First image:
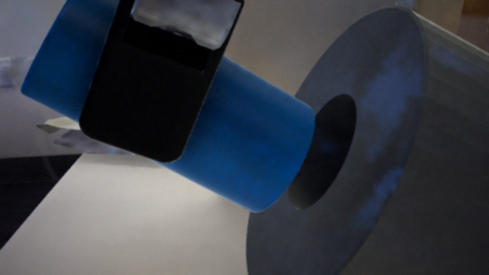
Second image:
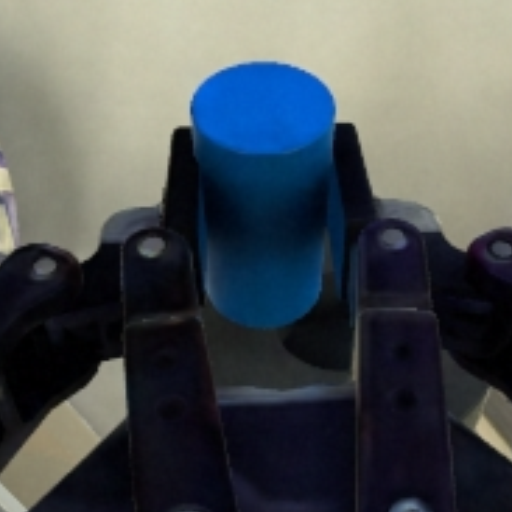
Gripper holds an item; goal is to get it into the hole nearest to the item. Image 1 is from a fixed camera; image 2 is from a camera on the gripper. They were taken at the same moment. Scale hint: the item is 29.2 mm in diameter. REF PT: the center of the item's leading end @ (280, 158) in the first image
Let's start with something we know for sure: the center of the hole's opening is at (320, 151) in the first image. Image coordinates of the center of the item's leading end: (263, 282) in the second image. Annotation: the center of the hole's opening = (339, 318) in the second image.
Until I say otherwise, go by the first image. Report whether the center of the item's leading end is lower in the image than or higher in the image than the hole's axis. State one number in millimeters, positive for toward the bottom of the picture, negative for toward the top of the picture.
6
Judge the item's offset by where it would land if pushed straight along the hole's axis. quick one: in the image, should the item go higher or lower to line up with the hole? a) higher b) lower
a
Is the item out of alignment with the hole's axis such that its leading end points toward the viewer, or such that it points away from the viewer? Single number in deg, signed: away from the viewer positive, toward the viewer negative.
1
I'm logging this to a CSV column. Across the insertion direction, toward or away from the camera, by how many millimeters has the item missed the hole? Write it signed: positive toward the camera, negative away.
19
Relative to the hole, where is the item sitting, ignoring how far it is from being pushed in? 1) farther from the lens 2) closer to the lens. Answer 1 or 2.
2
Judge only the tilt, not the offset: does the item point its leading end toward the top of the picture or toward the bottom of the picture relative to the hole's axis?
down
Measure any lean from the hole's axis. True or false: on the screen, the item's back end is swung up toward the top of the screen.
True
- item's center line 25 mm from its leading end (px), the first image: (191, 110)
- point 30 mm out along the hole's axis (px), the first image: (225, 107)
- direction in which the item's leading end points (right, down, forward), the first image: [0.84, 0.46, 0.28]
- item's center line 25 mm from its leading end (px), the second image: (263, 218)
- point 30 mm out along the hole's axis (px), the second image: (344, 243)
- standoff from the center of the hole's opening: 16 mm
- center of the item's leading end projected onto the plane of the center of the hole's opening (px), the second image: (264, 321)
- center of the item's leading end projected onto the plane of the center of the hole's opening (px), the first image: (337, 184)
